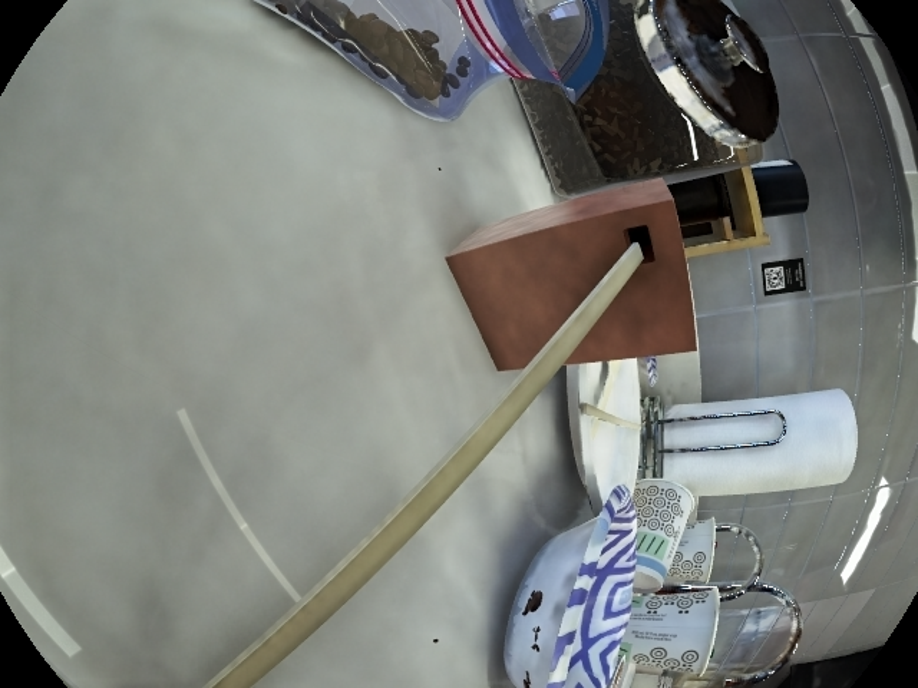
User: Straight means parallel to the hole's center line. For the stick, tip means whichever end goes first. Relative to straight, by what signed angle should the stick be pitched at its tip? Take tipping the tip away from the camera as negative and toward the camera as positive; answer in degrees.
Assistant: -8°
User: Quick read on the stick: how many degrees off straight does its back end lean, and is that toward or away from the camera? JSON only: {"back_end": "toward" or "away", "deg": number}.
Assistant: {"back_end": "away", "deg": 8}
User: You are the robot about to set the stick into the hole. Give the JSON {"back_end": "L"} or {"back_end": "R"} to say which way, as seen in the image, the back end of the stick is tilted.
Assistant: {"back_end": "L"}
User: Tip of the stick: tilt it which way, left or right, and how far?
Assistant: 19° to the left
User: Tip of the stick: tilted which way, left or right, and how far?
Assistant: 19° to the right
